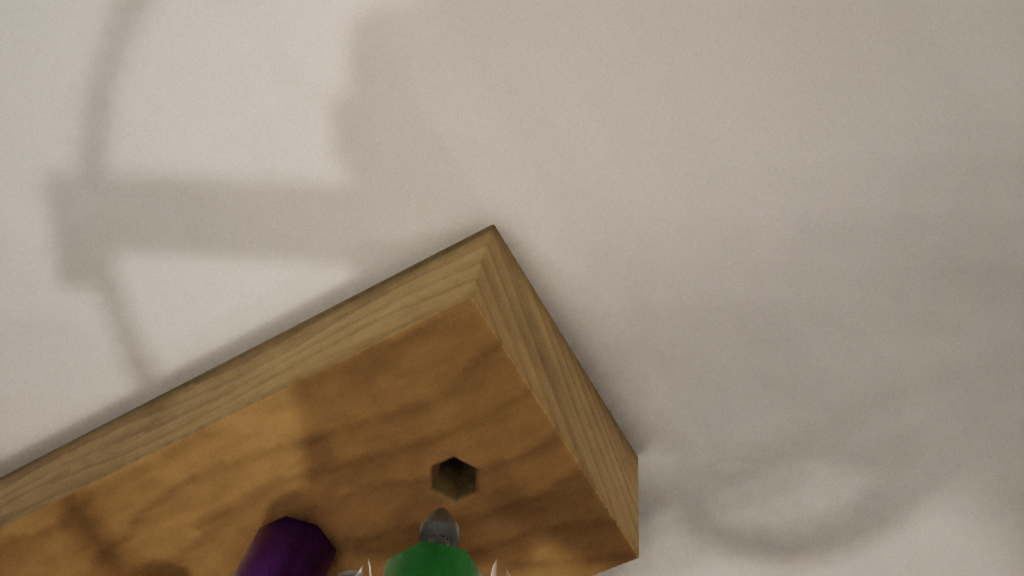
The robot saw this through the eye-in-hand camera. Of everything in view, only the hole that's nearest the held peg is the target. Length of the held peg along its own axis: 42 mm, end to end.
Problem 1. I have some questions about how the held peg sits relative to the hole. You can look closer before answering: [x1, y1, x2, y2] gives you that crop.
[340, 306, 610, 576]
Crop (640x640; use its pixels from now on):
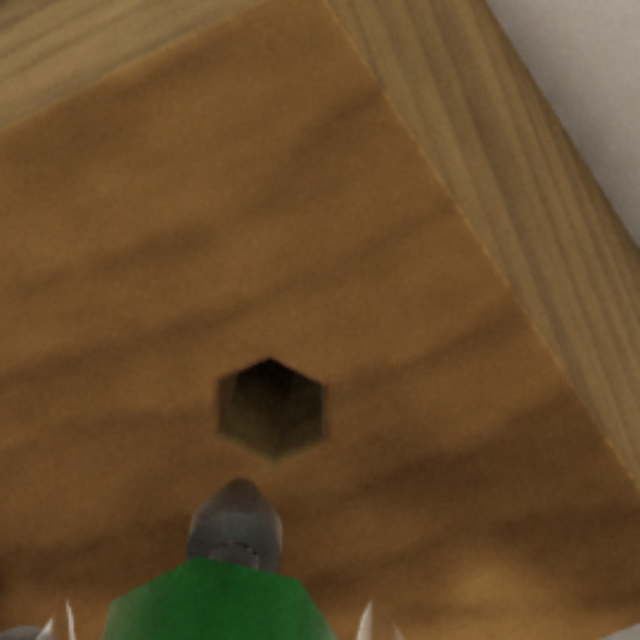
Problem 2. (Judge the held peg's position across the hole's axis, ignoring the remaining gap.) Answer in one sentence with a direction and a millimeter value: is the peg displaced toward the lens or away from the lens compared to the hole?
It is displaced 2.9 mm toward the lens.
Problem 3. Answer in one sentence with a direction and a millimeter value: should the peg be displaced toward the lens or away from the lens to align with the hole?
It should be displaced 2.9 mm away from the lens.
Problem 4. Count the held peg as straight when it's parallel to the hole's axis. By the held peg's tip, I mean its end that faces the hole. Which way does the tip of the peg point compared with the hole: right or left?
Left
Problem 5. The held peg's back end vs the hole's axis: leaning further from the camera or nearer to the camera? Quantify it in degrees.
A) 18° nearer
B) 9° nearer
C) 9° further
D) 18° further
B
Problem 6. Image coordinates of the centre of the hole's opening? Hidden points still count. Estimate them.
(270, 412)
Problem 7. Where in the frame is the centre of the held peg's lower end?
(241, 490)
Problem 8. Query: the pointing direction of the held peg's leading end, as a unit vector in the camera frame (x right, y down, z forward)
[0.00, -0.30, 0.95]
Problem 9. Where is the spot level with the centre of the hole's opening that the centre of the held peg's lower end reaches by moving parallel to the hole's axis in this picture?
(273, 368)
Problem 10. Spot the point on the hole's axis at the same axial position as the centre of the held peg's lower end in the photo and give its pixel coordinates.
(238, 536)
